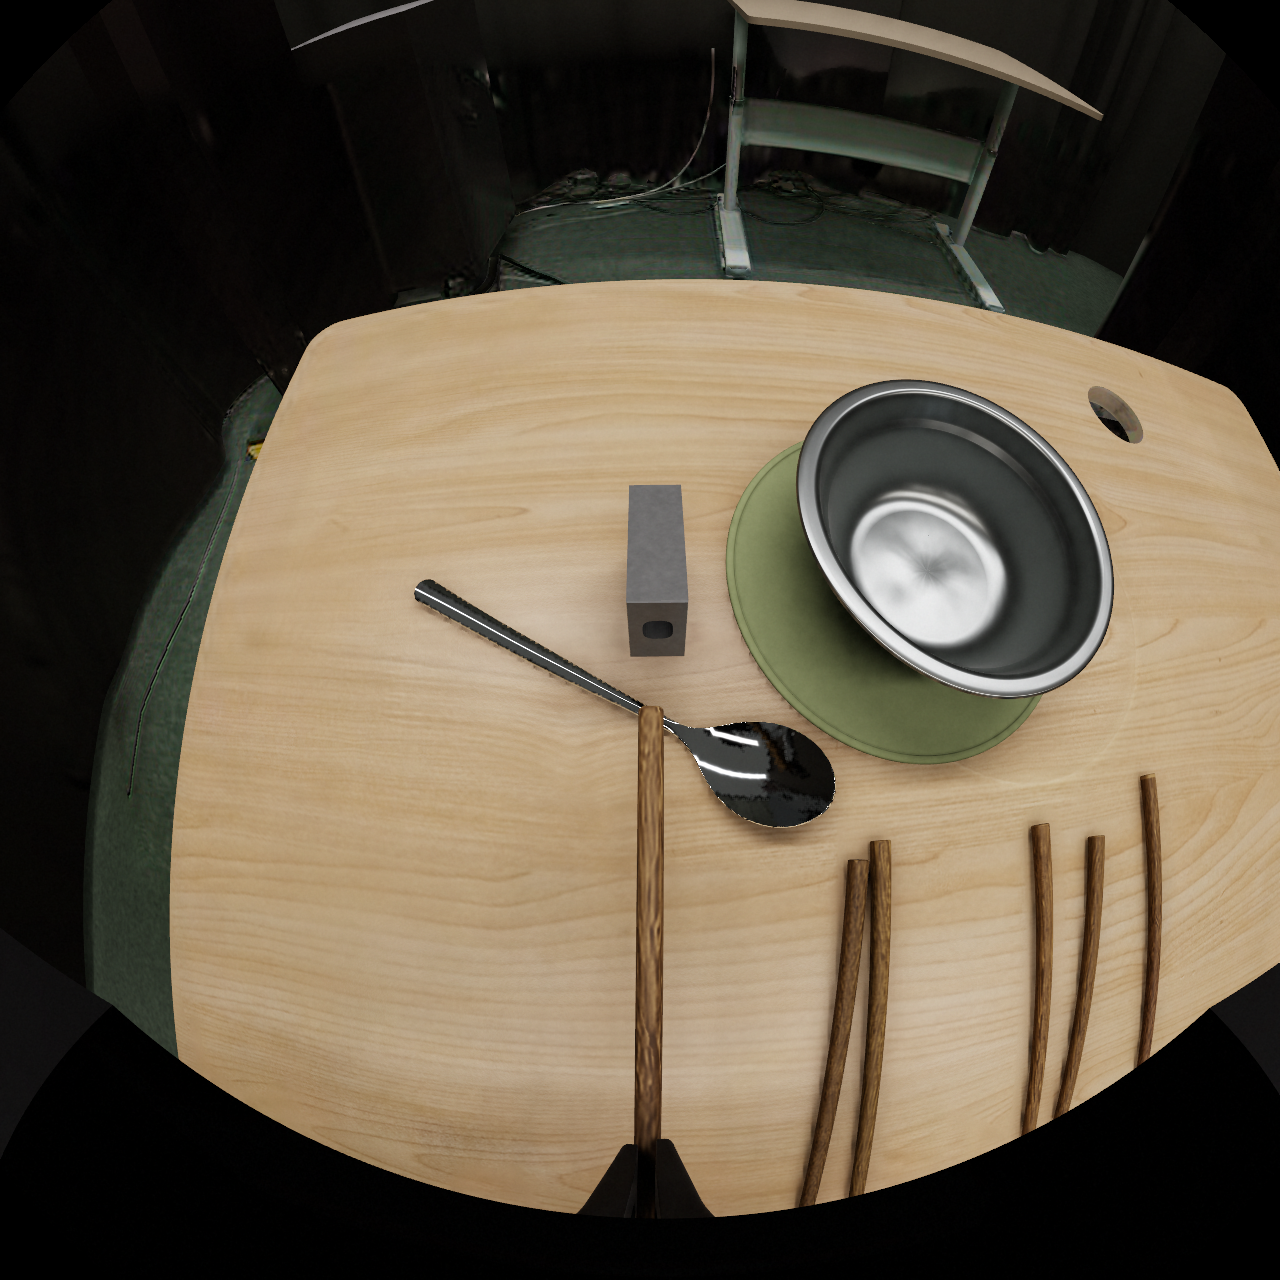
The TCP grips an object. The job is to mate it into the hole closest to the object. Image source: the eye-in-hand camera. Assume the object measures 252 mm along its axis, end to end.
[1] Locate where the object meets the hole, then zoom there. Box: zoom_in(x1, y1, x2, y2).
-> zoom_in(550, 550, 790, 790)
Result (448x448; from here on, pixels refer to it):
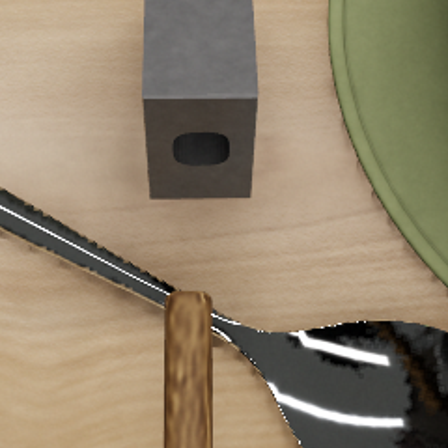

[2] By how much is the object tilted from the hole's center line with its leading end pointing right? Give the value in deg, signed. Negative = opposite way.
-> 0.4

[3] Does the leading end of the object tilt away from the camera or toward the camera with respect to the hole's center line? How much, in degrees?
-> 0.3 degrees away
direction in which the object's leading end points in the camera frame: [0.01, -0.82, 0.57]
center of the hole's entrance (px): (201, 149)

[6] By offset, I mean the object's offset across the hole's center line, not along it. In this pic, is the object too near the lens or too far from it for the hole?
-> Too far
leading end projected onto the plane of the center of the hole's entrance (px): (187, 162)
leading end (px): (188, 299)
